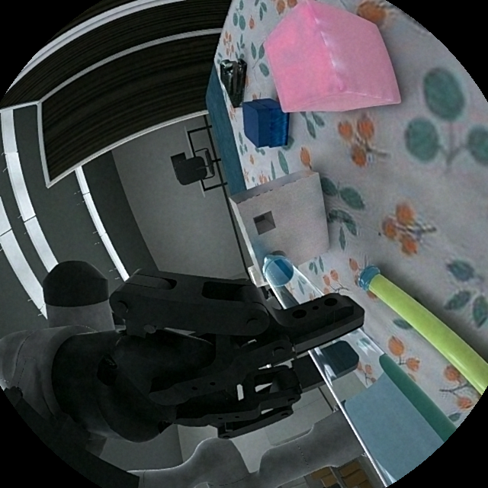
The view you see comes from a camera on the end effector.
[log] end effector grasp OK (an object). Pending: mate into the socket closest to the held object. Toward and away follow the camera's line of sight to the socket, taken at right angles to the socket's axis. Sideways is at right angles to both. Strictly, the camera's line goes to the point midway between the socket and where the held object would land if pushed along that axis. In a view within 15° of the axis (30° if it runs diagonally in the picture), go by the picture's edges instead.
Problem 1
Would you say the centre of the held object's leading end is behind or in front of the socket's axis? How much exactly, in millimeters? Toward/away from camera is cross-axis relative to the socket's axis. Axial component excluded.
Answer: In front, 11.5 mm
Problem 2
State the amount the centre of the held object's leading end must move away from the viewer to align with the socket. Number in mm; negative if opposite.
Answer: 11.5
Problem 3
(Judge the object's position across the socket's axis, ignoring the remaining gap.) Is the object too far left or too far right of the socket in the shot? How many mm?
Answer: Left, 5.1 mm
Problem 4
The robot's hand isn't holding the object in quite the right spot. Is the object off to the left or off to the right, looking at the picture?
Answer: It's off to the left.
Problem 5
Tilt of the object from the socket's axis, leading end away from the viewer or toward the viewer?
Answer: Away
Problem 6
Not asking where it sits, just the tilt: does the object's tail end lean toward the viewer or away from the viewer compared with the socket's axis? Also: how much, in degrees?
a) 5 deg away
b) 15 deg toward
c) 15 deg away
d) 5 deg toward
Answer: b
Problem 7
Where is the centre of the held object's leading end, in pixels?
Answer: [269, 259]
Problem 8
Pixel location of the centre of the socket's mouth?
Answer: [276, 261]
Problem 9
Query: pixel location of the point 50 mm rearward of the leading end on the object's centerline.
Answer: [281, 274]
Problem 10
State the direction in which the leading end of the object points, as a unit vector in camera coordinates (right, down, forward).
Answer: [-0.12, -0.22, 0.97]
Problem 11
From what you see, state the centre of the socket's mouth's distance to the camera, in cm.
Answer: 24.7 cm
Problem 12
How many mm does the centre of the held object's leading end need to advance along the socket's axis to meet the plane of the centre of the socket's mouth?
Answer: 1.8 mm
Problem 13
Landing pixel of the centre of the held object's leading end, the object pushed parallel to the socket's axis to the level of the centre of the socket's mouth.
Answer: [268, 258]
